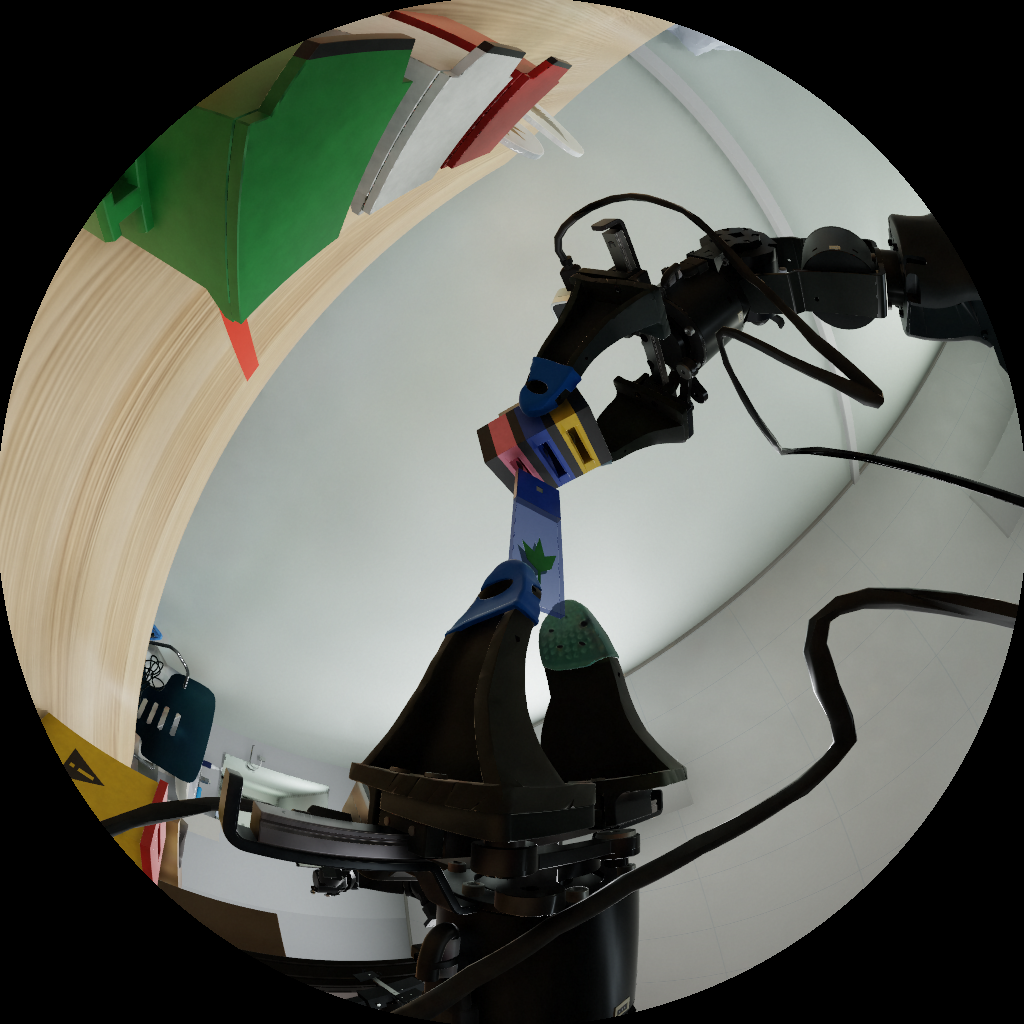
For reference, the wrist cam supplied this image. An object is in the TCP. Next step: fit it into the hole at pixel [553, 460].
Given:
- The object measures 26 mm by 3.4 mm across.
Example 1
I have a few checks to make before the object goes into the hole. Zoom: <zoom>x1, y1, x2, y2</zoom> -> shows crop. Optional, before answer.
<zoom>430, 420, 660, 650</zoom>
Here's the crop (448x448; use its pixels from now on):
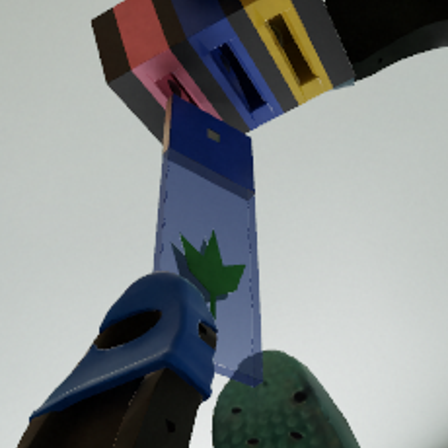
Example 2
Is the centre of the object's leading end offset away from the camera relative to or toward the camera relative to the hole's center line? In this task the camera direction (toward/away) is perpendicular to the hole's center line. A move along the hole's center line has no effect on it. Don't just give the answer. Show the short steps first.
Leading end at (210,119), hole at (239,78)
Gap along the axis ≈ 5.5 mm
Pushed straight in, it lands at (204,105)
Its miss has a component of 11.4 px away from the camera
Scale that way ≈ 2.49 px/mm
Offset = 11.4 / 2.49 = 4.6 mm
So: away
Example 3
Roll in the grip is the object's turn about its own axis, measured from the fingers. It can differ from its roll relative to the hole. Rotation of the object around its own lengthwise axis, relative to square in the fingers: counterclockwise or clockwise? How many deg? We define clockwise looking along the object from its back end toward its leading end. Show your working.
Across its leading end, its midline runs from (169,97) to (248,141)
Square in the fingers, that would run from (177,89) to (240,147)
So it's rolled about 14° counterclockwise
So: counterclockwise, 14 degrees
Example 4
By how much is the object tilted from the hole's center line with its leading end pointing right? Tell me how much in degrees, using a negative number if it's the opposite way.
12
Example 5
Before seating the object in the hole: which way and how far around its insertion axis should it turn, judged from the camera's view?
clockwise 29°
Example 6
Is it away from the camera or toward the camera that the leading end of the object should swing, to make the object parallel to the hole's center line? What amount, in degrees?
toward, 14 degrees
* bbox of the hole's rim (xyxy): [211, 46, 264, 108]
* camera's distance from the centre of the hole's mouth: 18.6 cm
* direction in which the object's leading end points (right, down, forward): [0.06, -0.68, 0.73]
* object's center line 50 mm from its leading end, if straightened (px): (268,277)
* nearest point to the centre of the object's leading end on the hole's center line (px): (245,93)
